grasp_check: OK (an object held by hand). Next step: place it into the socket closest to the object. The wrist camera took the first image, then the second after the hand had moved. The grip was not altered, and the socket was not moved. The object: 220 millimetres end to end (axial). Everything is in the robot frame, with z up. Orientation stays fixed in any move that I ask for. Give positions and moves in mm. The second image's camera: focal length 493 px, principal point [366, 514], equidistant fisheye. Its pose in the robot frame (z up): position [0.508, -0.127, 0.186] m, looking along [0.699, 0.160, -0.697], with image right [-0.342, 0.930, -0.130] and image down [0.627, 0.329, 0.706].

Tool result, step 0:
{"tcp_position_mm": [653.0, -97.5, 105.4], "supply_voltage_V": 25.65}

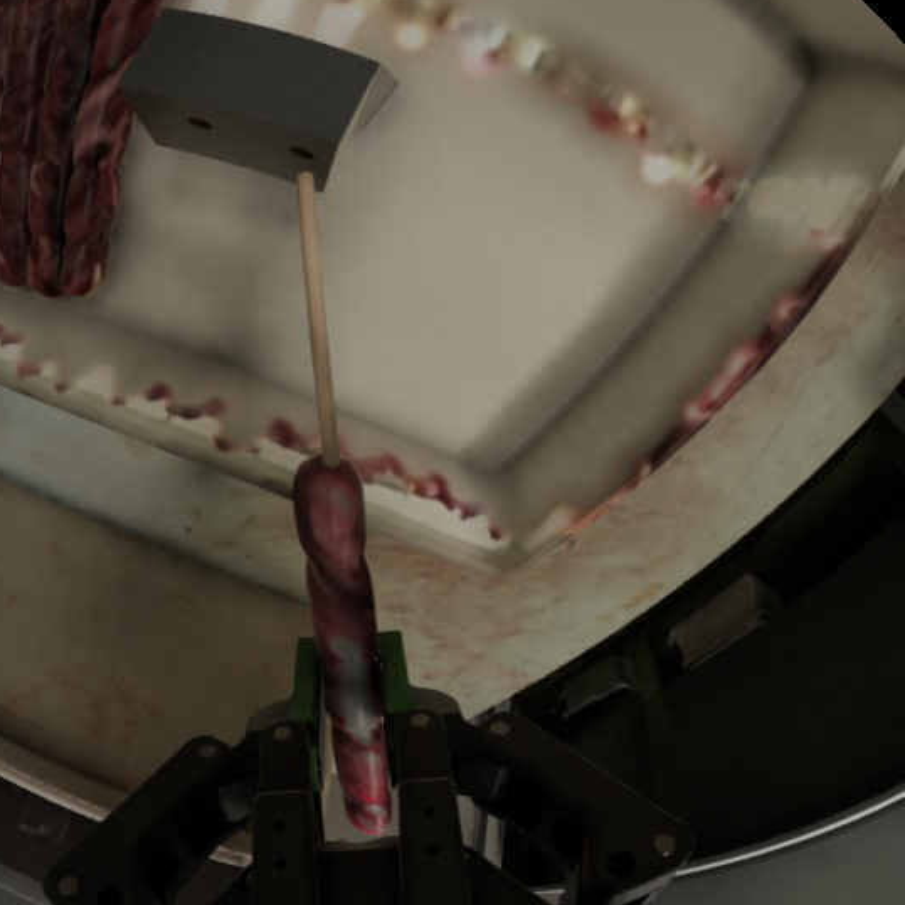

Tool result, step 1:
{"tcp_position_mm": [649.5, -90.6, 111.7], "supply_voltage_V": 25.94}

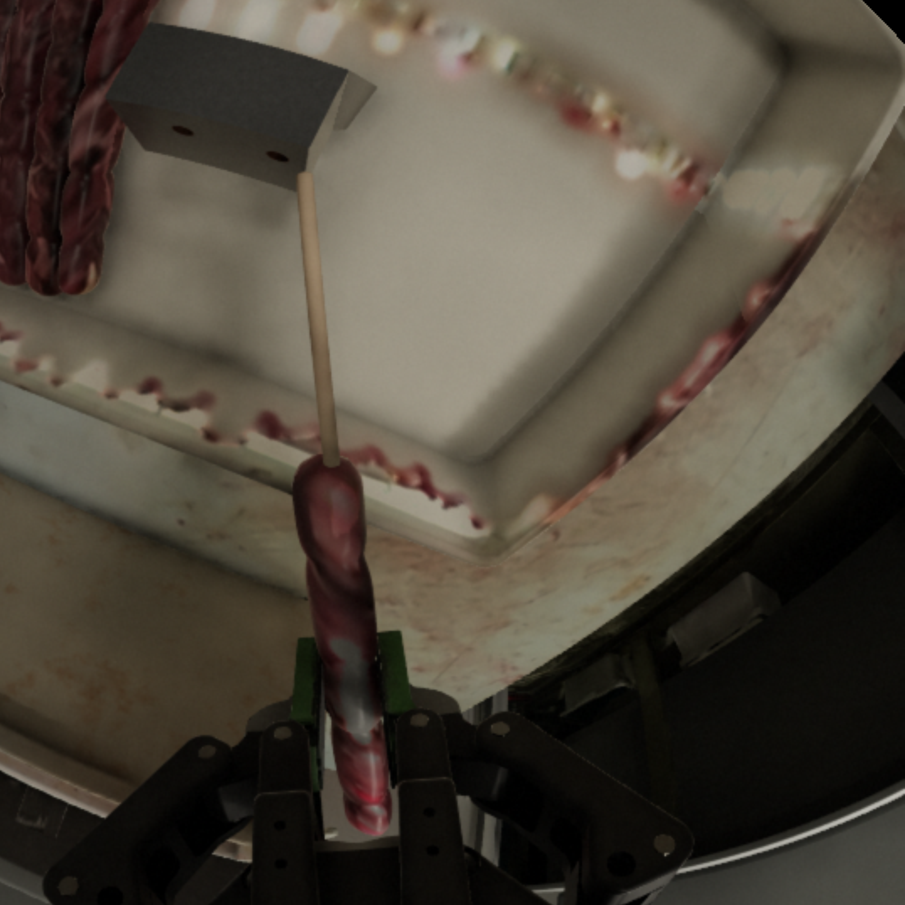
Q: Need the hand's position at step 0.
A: [653.0, -97.5, 105.4]
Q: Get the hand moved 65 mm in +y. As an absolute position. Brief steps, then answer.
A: Now at [649.5, -90.6, 111.7]
Move by [0.0, 65.0, 0.0]
x: 649.5 + 0.0 = 649.5
y: -90.6 + 65.0 = -25.6
z: 111.7 + 0.0 = 111.7
Final answer: [649.5, -25.6, 111.7]
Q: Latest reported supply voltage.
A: 25.94 V
